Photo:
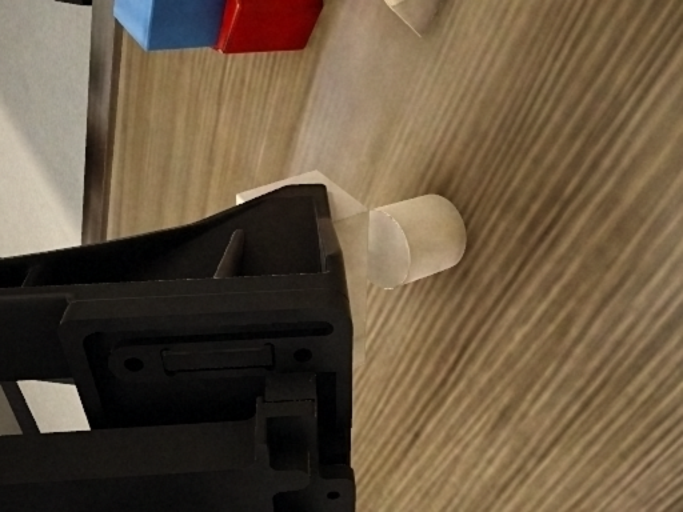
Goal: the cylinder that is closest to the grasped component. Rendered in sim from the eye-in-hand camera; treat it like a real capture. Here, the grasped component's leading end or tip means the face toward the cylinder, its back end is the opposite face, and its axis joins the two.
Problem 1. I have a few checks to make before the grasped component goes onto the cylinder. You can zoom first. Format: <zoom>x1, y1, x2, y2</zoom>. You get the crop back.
<zoom>230, 150, 520, 440</zoom>
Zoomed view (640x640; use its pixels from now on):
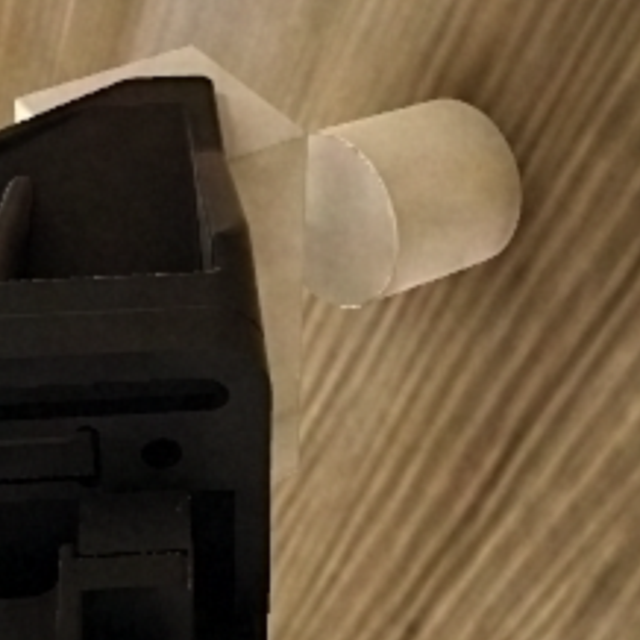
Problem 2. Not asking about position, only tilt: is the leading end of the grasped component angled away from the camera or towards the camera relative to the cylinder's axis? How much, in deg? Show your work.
Leading end at (247, 265)
10 mm back along its center line: (190, 288)
If it were straight, that would be at (195, 283)
The difference has a component of 8.0 px away from the camera
At about 3.98 px/mm, that's 8.0 / 3.98 = 2.0 mm
Its back end leans asin(2.0 / 10) = 12° that way, so its leading end points towards the camera
So: Towards, 12 deg
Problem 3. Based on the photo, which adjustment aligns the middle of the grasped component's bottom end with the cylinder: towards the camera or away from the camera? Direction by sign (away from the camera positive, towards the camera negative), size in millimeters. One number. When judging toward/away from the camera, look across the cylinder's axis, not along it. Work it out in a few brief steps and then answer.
Leading end at (247, 265), cylinder at (329, 221)
Gap along the axis ≈ 20.1 mm
Pushed straight on, it lands at (343, 233)
Its miss has a component of 9.8 px towards the camera
Scale that way ≈ 4.2 px/mm
Offset = 9.8 / 4.2 = 2.3 mm
So: 2.3
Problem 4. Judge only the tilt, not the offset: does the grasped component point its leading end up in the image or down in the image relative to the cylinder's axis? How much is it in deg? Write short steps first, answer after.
Leading end at (247, 265)
10 mm back along its center line: (190, 288)
If it were straight, that would be at (195, 283)
The difference has a component of 3.3 px down in the image
At about 6.9 px/mm, that's 3.3 / 6.9 = 0.5 mm
Its back end leans asin(0.5 / 10) = 3° that way, so its leading end points up in the image
So: Up, 3 deg
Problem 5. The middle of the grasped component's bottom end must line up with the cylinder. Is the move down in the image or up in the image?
Up
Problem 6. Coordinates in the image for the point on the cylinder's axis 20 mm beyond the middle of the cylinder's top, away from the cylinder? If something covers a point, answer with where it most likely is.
(233, 252)
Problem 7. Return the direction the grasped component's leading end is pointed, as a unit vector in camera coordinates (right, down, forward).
[0.84, -0.32, 0.44]
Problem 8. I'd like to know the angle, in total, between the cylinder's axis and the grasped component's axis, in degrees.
12 deg
